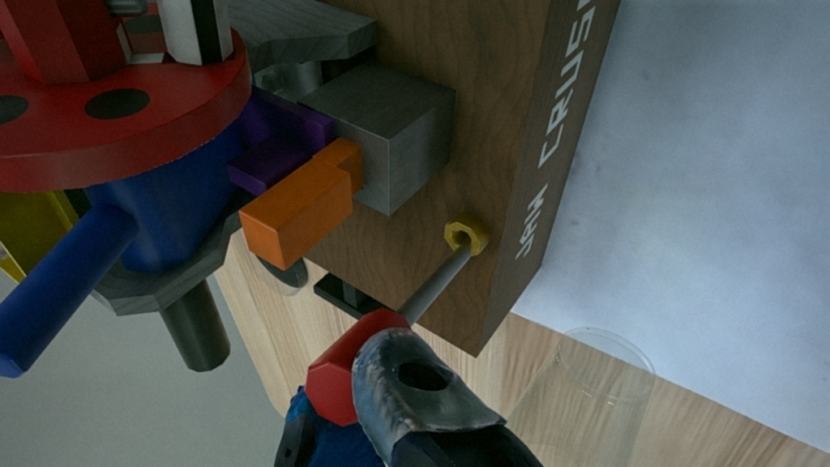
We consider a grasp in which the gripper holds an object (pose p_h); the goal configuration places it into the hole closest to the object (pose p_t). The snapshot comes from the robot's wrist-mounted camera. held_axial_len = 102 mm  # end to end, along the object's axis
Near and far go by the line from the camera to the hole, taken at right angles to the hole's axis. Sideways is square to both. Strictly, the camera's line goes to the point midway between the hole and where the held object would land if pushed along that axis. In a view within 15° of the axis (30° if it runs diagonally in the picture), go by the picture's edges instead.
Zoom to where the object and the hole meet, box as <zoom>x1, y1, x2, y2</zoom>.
<zoom>410, 200, 520, 310</zoom>
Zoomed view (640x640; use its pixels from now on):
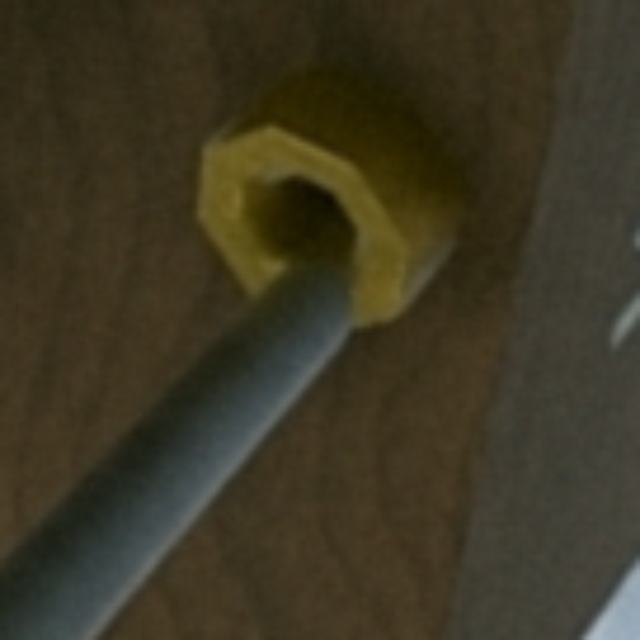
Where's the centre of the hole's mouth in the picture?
[298, 233]
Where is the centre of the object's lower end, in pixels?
[337, 276]
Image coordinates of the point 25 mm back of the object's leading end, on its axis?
[220, 406]
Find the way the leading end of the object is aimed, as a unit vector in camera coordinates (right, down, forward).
[0.37, -0.28, 0.89]
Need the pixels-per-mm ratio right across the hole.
14.9
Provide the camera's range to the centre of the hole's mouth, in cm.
20.3 cm
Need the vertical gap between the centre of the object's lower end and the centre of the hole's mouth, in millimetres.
3
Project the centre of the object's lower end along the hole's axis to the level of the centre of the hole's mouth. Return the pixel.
[359, 251]
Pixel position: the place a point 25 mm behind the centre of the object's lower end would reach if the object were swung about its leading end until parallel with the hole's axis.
[129, 513]
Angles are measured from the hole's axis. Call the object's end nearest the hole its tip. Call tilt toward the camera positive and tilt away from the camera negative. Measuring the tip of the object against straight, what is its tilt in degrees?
-26°
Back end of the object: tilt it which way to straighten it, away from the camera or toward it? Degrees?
Away from the camera, 26°
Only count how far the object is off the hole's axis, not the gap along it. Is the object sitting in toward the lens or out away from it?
in
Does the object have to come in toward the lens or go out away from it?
out
